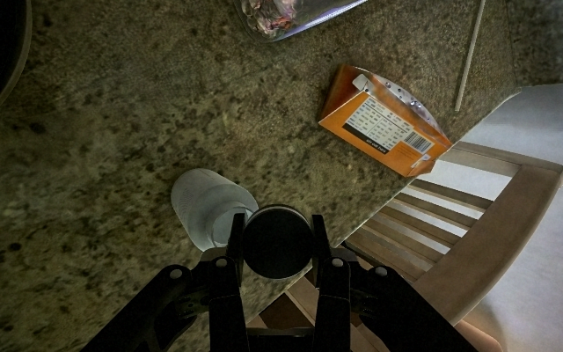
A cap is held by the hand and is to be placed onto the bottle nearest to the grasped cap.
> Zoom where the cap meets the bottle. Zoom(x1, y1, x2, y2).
zoom(170, 180, 320, 330)
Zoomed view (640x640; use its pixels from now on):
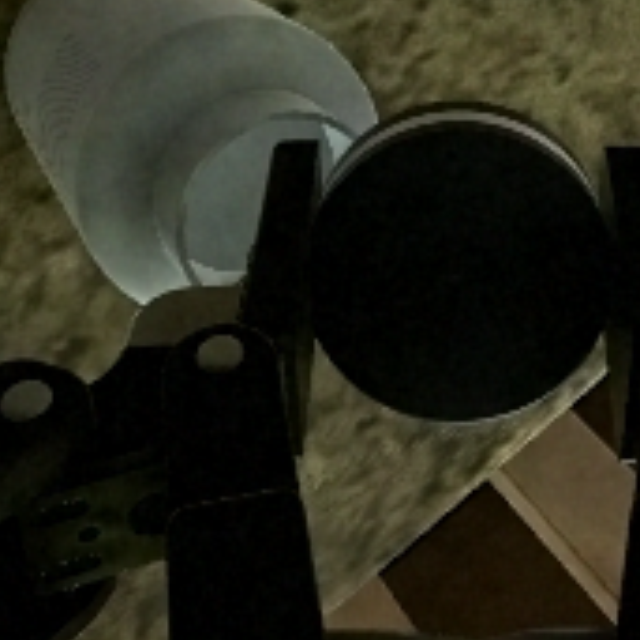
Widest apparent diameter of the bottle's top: 225 px
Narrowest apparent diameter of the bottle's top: 192 px
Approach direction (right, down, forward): [-0.47, -0.16, 0.87]
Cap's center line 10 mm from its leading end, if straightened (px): (493,265)
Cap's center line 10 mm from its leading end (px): (458,269)
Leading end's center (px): (458,239)
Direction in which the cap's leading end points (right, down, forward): [-0.02, -0.19, 0.98]
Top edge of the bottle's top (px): (281,111)
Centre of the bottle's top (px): (284,217)
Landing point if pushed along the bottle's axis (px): (397,193)
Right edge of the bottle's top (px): (384,199)
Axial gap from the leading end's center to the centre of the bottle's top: 0.0203 m

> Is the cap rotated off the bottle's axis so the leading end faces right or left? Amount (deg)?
Right, 27°

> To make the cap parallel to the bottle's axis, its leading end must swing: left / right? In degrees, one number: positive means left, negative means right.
27

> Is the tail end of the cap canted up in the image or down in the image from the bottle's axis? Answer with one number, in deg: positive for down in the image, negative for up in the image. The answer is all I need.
0
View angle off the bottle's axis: 28°
